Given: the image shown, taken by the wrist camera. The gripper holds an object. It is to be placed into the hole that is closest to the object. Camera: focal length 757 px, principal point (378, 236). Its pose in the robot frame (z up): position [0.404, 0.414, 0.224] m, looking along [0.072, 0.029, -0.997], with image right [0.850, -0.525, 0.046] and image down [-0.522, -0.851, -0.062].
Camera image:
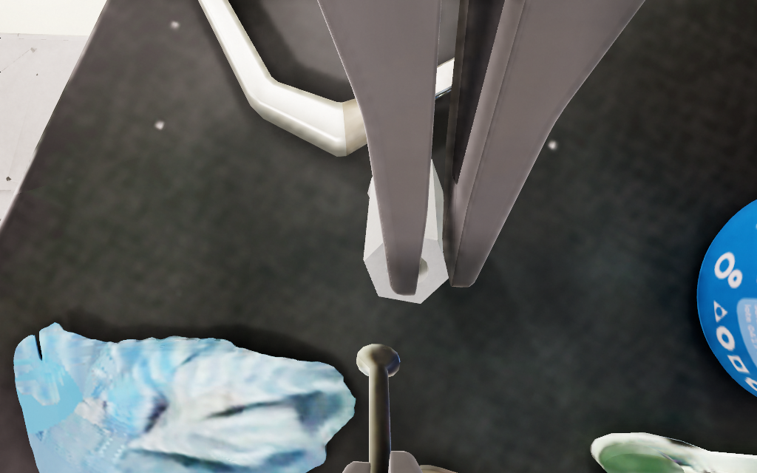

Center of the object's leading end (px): (378, 358)
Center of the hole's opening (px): (407, 268)
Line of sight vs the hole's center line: 31°
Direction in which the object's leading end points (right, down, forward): [0.02, -0.47, 0.88]
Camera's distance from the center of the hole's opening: 16.3 cm
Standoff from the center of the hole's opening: 28 mm
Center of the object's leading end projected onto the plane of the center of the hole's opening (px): (382, 277)
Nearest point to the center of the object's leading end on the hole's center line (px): (407, 349)

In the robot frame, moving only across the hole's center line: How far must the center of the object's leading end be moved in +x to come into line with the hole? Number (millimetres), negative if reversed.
5

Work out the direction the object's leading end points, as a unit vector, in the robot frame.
[0.33, 0.41, -0.85]

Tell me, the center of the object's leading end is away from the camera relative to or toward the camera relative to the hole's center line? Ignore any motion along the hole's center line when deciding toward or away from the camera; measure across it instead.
Away

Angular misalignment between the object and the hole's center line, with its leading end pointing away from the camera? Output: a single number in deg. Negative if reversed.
1

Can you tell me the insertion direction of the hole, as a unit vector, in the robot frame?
[0.34, 0.42, -0.84]
